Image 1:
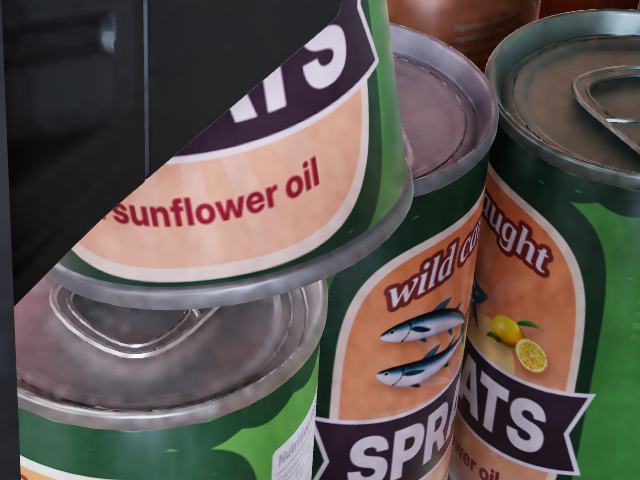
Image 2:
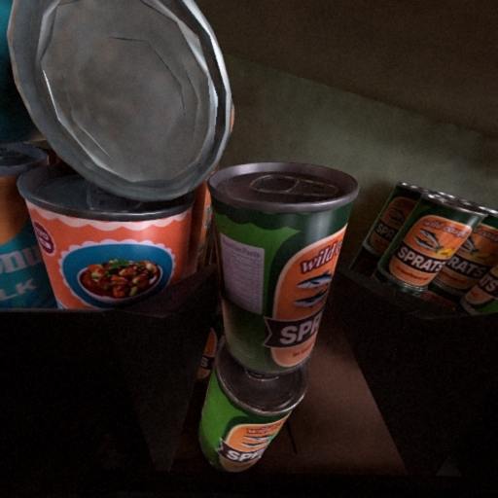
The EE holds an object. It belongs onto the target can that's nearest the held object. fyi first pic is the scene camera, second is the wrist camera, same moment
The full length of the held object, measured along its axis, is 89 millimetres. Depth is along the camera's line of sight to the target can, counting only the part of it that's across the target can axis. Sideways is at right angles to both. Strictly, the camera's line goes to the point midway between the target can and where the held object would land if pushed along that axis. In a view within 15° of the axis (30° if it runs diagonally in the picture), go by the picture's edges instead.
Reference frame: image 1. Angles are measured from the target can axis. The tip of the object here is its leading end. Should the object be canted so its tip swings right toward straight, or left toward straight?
Left

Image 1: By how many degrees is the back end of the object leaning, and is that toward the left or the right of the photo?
10°, toward the left.

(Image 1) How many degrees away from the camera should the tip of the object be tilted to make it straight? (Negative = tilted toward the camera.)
9°

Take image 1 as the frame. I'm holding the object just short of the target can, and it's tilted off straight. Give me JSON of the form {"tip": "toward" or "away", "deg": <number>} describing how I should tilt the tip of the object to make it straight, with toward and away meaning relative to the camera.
{"tip": "away", "deg": 9}

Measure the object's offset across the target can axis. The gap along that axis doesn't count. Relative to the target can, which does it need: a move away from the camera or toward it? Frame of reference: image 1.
toward

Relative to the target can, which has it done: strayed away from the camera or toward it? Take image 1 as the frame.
away

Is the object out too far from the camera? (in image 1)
Yes

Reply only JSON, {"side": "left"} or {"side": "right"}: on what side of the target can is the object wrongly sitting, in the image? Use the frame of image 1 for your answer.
{"side": "right"}

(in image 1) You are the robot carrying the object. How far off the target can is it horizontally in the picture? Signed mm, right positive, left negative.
+11.9 mm

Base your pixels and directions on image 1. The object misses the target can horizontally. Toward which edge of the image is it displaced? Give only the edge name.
right
